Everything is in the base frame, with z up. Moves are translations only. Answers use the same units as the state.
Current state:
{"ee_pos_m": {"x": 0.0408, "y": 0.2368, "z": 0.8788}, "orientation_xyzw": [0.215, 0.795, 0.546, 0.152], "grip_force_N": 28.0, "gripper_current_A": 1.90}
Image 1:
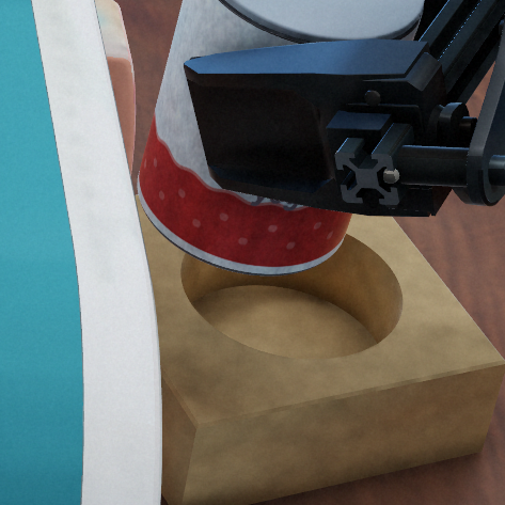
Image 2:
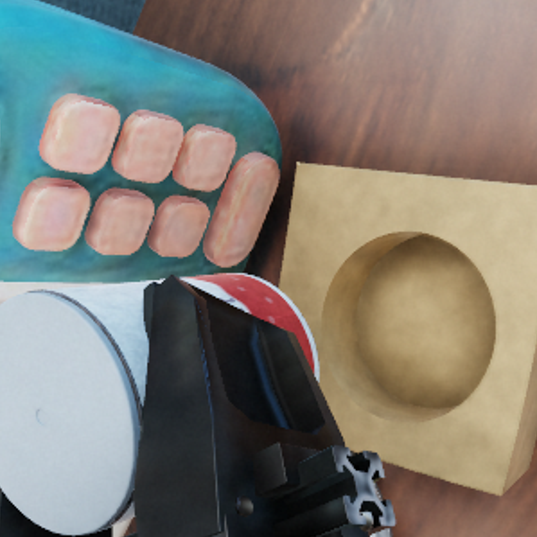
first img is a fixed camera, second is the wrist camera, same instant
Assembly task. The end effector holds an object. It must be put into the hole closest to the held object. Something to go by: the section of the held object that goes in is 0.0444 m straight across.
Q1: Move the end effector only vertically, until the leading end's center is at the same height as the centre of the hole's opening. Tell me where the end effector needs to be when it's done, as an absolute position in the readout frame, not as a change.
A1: {"x": 0.0408, "y": 0.2368, "z": 0.8436}

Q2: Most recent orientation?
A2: [0.215, 0.795, 0.546, 0.152]

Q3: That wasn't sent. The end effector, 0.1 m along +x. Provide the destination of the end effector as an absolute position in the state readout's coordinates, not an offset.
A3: {"x": 0.1408, "y": 0.2368, "z": 0.8788}
